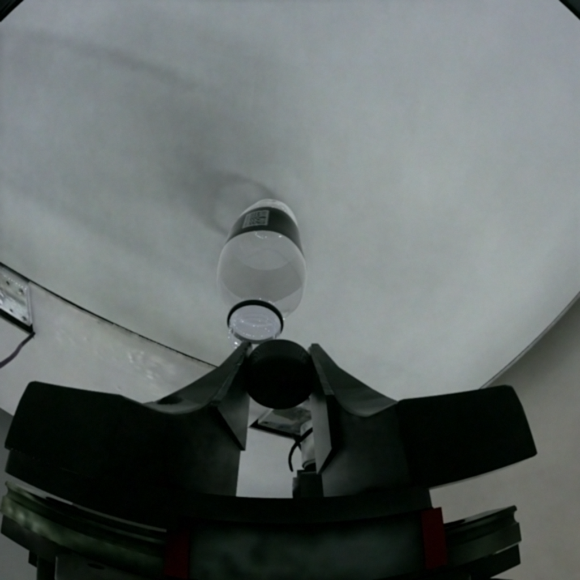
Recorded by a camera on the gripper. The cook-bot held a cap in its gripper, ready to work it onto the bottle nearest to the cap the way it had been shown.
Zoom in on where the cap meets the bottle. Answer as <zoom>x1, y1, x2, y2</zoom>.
<zoom>170, 250, 370, 450</zoom>
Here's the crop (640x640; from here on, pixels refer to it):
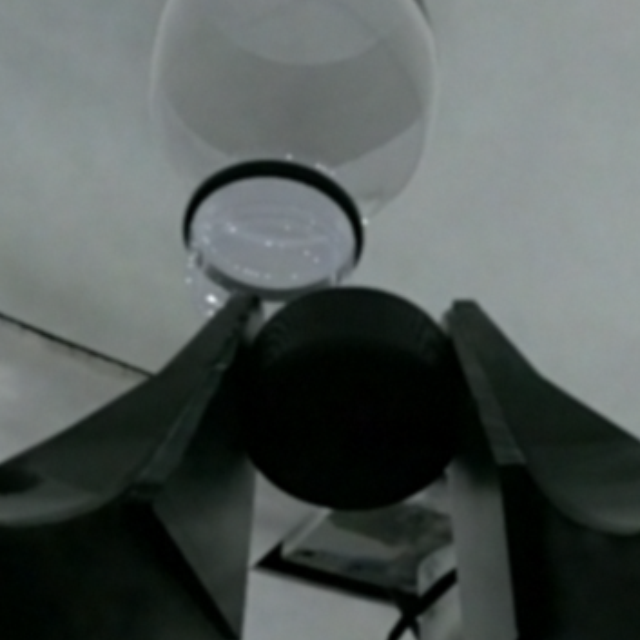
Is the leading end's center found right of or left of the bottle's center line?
Right
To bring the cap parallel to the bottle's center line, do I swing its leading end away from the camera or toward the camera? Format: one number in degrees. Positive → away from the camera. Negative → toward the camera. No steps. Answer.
-15
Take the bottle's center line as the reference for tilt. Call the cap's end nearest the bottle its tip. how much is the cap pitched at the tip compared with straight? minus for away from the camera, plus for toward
-15°
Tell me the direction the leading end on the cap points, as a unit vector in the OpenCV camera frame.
[-0.01, -0.36, 0.93]
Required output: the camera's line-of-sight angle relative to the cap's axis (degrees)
35
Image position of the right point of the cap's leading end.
(455, 381)
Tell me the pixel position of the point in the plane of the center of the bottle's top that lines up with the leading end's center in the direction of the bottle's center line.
(353, 292)
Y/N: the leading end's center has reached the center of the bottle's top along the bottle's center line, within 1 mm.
No
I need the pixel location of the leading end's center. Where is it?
(351, 374)
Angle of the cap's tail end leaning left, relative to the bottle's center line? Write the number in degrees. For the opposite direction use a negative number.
1
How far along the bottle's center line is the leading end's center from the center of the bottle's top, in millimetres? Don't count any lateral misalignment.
16.6 mm
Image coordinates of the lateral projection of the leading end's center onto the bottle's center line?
(256, 380)
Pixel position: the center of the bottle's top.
(266, 298)
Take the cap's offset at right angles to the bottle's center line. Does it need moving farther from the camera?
Yes.
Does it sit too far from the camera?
No.
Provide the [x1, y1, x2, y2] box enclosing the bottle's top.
[188, 241, 344, 350]
